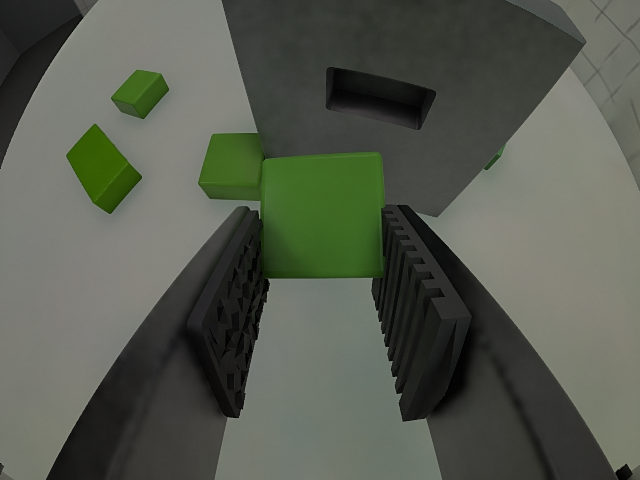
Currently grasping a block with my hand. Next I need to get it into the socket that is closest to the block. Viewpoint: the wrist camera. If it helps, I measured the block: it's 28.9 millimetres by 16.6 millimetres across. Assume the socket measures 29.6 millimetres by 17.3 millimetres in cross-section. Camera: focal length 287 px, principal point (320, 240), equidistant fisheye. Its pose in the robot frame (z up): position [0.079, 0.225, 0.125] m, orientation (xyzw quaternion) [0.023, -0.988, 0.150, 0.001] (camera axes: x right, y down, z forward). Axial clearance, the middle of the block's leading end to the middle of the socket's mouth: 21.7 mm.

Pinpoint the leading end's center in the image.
(324, 165)
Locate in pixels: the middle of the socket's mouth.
(377, 99)
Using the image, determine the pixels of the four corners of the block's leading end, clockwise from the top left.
(260, 157), (382, 149), (378, 173), (279, 178)
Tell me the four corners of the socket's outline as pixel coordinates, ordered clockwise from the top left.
(326, 66), (437, 91), (419, 131), (325, 109)
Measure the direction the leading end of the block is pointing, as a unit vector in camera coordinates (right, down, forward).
[-0.01, -0.99, 0.11]
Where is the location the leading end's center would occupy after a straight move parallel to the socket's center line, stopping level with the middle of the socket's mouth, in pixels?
(341, 107)
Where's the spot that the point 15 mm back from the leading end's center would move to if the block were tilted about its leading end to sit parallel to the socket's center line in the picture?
(309, 216)
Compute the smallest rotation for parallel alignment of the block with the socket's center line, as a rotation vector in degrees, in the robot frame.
[11, -2, -14]
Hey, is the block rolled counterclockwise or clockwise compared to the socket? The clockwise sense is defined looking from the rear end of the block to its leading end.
counterclockwise
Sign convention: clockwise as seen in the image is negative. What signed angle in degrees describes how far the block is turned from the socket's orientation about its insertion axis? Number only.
6.9
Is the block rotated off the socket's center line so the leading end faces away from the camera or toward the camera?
toward
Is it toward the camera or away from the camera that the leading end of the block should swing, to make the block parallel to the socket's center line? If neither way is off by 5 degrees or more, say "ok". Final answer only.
away
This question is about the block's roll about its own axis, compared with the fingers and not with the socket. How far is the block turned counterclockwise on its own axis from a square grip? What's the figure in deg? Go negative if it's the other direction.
8.2
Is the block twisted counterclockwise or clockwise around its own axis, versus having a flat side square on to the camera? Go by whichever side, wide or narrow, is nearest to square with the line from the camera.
counterclockwise
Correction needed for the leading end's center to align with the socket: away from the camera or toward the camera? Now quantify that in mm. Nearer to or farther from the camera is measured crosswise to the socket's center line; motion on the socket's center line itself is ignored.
7 mm toward
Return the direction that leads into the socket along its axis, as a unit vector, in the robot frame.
[-0.19, -0.98, 0.00]
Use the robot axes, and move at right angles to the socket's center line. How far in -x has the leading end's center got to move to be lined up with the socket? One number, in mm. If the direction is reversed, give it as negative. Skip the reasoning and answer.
10
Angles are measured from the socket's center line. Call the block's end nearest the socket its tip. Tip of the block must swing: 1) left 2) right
2
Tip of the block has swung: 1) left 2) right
1
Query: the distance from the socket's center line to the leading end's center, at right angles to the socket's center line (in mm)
12
